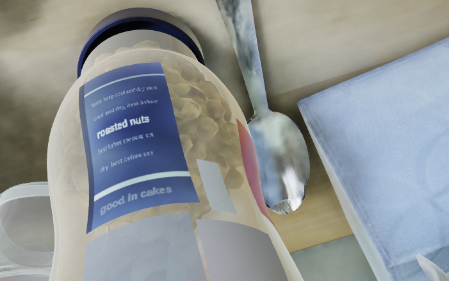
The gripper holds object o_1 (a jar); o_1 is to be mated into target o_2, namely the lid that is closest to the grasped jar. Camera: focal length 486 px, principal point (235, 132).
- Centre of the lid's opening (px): (143, 78)
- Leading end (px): (142, 84)
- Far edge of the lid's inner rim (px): (140, 130)
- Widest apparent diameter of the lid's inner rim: 122 px
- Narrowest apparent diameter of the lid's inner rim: 108 px
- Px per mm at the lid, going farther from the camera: 1.7
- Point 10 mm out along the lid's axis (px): (142, 87)
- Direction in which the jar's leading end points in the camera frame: [-0.24, -0.61, 0.75]
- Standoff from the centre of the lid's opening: 0.0070 m
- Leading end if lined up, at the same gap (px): (142, 84)
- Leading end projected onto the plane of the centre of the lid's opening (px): (143, 78)

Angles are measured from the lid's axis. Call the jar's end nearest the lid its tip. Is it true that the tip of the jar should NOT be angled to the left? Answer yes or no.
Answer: yes

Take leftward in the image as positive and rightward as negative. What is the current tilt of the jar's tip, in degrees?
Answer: 7°

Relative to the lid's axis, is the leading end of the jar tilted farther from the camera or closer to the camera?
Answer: Closer

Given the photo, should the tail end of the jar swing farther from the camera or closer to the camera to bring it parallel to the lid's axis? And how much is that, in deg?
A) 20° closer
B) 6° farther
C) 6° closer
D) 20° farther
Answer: C
